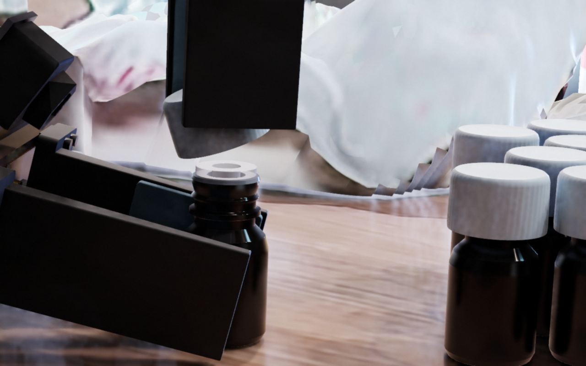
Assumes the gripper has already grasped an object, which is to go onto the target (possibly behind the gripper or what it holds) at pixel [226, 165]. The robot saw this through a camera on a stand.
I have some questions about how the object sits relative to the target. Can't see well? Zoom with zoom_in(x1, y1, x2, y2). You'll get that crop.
zoom_in(130, 80, 290, 240)
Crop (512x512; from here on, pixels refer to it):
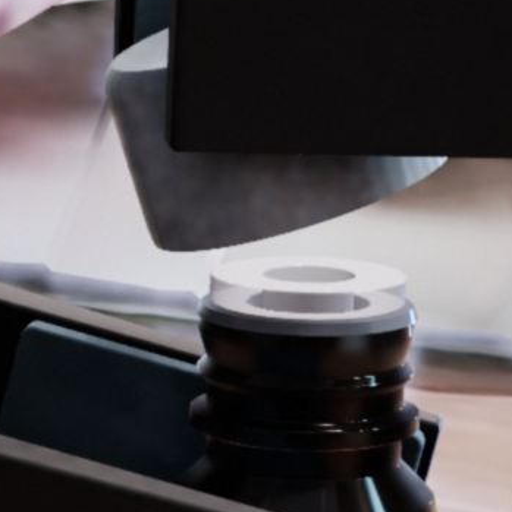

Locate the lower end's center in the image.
(301, 195)

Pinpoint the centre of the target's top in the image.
(308, 273)

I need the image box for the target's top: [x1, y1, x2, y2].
[210, 255, 406, 292]

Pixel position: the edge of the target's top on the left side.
(209, 271)

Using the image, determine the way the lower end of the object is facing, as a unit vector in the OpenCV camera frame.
[0.29, 0.93, 0.24]

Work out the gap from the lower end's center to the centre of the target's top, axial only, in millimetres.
6 mm

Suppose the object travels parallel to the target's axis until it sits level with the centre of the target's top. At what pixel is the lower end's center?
(299, 263)

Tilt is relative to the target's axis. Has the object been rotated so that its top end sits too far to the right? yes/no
no

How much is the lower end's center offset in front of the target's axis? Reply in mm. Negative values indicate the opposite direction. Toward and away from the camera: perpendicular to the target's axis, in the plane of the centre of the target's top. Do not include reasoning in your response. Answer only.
-5

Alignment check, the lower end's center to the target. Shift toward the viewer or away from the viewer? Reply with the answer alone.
toward

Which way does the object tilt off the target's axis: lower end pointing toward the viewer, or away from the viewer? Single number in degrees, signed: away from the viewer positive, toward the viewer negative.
2

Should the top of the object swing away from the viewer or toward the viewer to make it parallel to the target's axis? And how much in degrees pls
away, 2 degrees
